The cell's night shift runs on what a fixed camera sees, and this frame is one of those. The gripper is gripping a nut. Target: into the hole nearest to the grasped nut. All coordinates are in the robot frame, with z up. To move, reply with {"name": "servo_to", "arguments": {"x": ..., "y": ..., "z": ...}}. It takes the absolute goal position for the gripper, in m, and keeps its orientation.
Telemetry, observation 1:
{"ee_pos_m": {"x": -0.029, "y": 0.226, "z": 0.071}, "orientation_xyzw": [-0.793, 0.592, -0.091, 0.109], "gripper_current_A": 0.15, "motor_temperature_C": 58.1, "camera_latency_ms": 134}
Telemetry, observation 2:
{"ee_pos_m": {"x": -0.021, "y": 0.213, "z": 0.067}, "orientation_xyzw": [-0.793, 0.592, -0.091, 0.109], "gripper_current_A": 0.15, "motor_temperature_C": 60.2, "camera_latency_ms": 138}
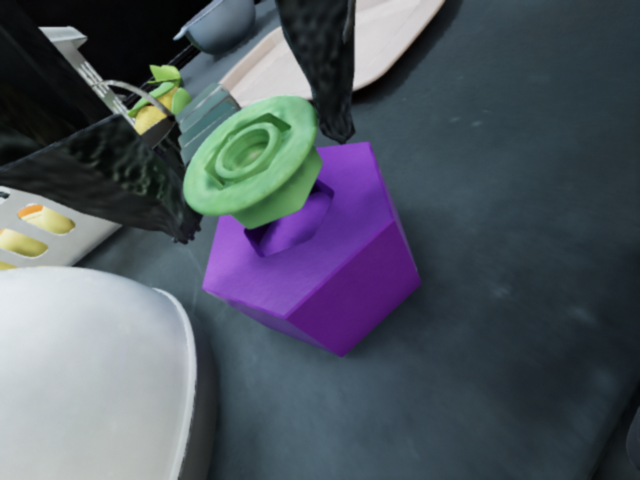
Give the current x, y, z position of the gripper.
{"x": -0.021, "y": 0.213, "z": 0.067}

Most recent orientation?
[-0.793, 0.592, -0.091, 0.109]

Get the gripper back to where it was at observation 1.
{"name": "servo_to", "arguments": {"x": -0.029, "y": 0.226, "z": 0.071}}
